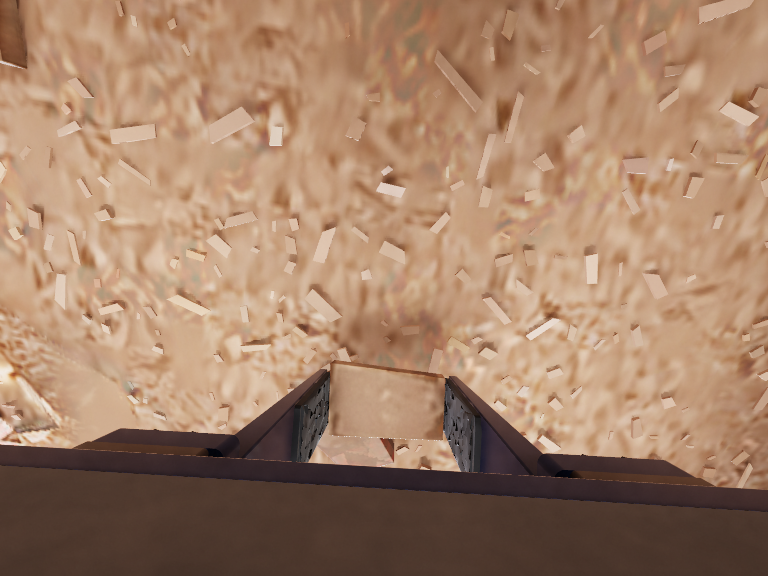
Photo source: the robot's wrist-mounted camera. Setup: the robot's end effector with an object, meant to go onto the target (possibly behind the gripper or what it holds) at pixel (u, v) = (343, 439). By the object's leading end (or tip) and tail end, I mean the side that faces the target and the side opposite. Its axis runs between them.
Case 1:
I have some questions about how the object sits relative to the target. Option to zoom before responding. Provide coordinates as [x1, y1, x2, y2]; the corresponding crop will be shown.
[250, 240, 570, 560]
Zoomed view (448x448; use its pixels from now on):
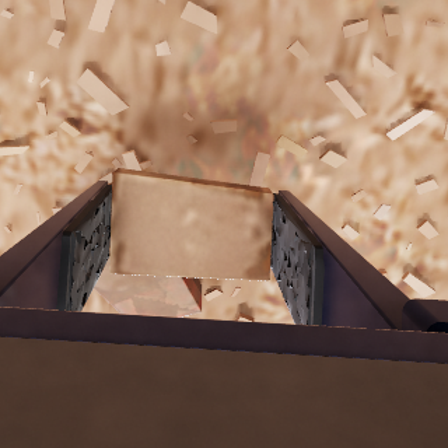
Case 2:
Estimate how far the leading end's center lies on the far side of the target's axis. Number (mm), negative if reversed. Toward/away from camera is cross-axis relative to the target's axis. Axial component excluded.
-36.4
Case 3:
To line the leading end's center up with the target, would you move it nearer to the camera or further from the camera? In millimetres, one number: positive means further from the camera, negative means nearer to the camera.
36.4
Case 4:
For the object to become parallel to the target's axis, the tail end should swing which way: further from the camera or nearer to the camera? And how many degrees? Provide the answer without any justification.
21° further
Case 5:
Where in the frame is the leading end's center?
[191, 218]
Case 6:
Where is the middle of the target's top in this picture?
[130, 279]
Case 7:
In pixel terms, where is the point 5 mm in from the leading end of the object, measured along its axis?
[191, 223]
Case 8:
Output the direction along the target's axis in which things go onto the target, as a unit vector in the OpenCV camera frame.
[0.05, -0.29, 0.95]
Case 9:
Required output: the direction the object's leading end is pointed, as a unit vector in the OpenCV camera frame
[0.02, 0.07, 1.00]
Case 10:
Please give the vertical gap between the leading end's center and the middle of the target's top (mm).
5.9
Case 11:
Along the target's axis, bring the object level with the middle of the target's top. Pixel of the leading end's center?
[192, 208]
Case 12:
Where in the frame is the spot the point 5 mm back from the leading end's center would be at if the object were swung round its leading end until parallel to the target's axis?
[191, 228]
